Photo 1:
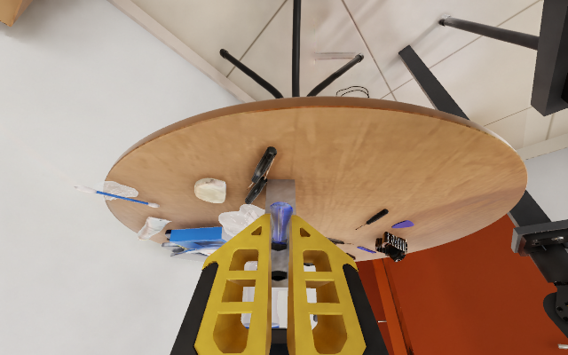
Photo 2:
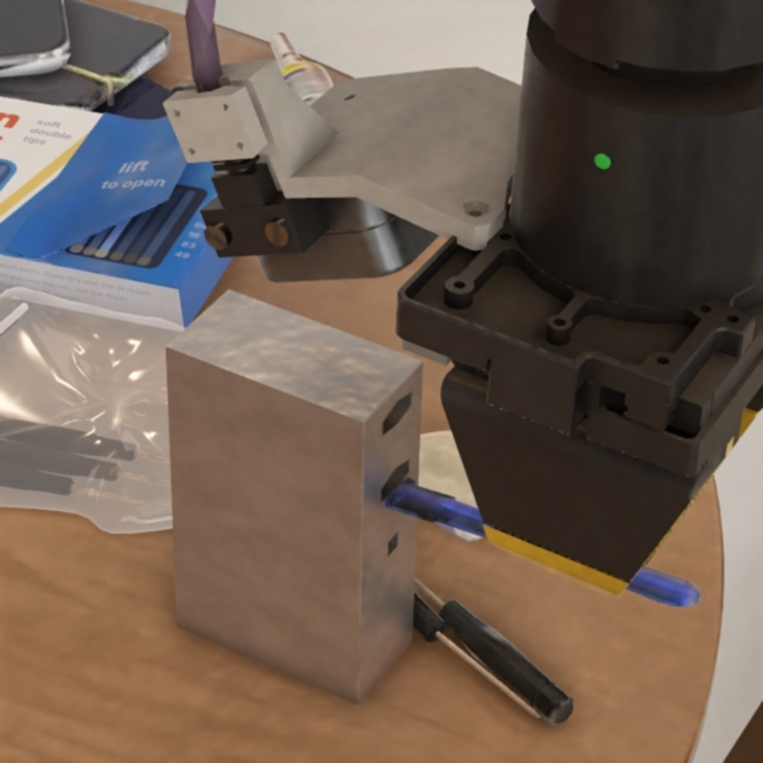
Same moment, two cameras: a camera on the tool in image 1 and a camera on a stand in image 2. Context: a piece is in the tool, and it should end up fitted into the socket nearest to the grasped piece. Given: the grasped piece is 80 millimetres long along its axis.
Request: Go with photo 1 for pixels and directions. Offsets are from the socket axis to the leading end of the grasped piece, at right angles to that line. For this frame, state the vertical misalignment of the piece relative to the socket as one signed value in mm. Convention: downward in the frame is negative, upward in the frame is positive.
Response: +3 mm
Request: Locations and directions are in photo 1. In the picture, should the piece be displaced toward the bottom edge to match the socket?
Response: Yes
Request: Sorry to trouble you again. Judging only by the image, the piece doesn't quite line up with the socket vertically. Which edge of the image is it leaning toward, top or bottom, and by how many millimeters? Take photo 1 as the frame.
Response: Top, 3 mm
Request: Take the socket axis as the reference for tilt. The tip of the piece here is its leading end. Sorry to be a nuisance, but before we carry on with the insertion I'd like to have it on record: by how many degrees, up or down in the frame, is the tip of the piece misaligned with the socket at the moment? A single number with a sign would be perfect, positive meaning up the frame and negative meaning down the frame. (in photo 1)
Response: +3.4°
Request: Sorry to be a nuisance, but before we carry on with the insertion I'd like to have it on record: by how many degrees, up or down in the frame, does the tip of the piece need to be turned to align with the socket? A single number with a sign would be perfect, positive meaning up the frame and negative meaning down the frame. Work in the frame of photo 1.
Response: -3.4°
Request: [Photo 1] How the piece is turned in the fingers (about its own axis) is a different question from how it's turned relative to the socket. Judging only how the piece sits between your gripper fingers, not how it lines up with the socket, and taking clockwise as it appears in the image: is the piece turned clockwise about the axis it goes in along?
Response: Yes
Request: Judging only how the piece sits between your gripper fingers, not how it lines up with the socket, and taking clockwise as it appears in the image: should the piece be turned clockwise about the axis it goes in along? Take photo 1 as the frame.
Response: No
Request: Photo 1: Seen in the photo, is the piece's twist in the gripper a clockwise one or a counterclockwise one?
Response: It's a clockwise twist.
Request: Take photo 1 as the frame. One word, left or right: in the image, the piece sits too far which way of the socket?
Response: right
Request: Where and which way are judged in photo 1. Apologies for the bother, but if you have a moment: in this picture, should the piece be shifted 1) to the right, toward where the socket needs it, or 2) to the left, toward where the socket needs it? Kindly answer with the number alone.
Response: 2
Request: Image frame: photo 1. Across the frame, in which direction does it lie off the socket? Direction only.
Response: right
